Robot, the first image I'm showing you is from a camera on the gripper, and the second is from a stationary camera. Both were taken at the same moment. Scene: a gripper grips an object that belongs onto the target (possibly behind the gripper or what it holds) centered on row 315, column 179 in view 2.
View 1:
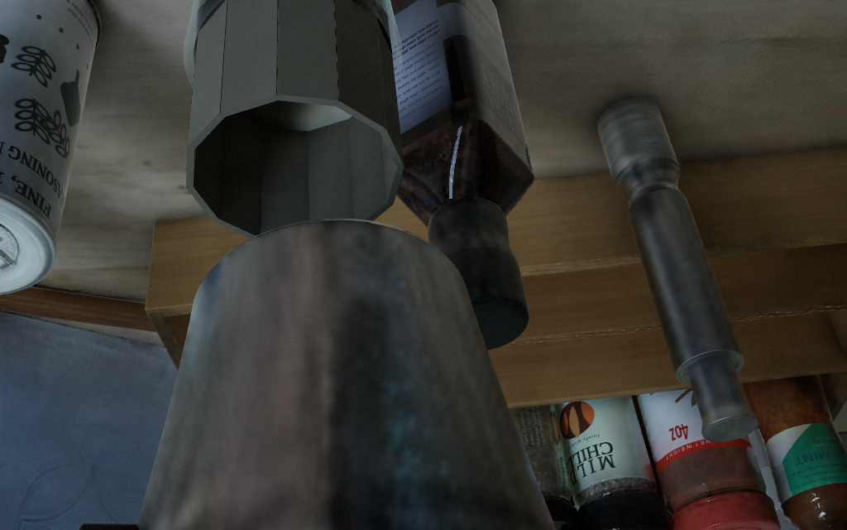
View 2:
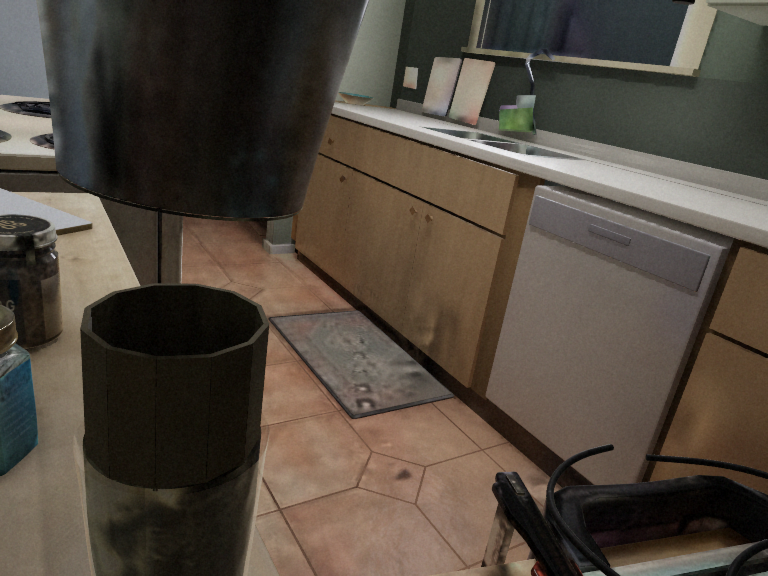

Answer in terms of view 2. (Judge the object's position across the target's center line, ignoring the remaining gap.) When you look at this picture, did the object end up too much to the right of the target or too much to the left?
right
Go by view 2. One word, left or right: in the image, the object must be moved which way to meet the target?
left
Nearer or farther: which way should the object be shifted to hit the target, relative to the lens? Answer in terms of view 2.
Farther
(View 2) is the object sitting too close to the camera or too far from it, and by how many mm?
too close to the camera, 6.1 mm
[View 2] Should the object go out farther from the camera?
Yes
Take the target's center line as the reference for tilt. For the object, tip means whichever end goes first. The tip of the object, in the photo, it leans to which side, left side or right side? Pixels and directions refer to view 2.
left
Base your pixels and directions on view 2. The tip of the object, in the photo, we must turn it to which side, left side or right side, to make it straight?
right
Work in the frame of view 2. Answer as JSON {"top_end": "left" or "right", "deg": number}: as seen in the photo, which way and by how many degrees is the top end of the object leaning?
{"top_end": "right", "deg": 4}
